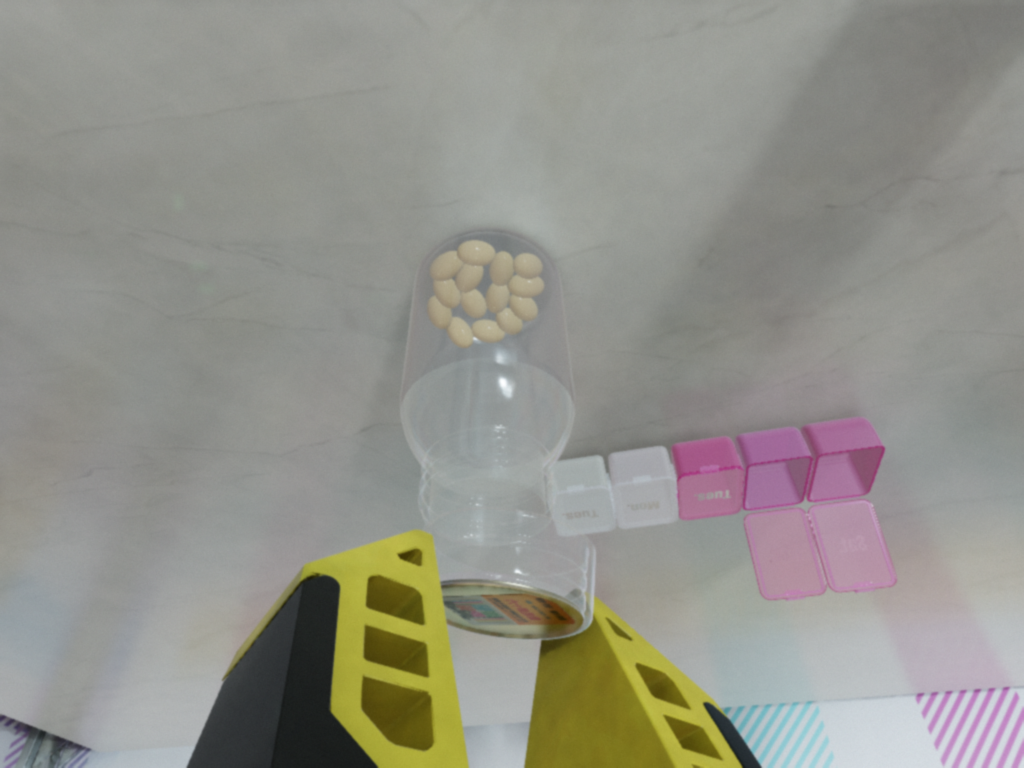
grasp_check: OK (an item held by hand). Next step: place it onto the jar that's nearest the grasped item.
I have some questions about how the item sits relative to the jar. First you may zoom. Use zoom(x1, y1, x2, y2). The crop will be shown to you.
zoom(310, 370, 600, 660)
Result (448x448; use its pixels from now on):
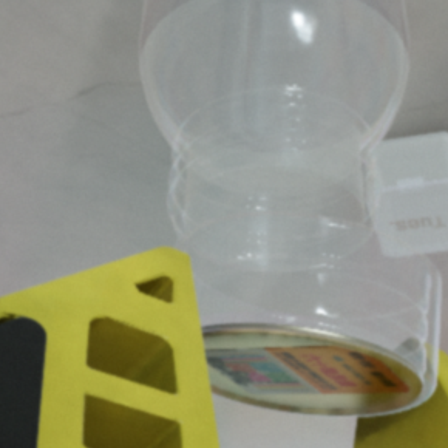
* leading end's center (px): (306, 271)

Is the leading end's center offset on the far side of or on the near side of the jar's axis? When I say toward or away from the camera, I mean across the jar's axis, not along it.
near side

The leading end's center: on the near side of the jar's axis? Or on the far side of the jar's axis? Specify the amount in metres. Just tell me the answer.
0.0115 m to the near side
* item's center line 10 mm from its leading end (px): (297, 340)
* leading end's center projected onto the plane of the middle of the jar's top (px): (304, 184)
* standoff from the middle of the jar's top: 0.0149 m

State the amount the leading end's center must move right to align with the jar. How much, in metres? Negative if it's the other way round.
-0.0048

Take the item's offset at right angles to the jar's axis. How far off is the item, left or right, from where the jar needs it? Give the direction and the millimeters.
4.8 mm right
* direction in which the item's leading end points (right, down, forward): [0.12, -0.80, 0.59]

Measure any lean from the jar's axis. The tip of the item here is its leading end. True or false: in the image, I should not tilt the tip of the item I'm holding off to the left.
False

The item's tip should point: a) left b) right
a

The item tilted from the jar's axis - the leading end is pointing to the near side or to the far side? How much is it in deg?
6° to the near side

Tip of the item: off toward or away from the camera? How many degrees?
Toward, 6°
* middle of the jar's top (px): (274, 223)
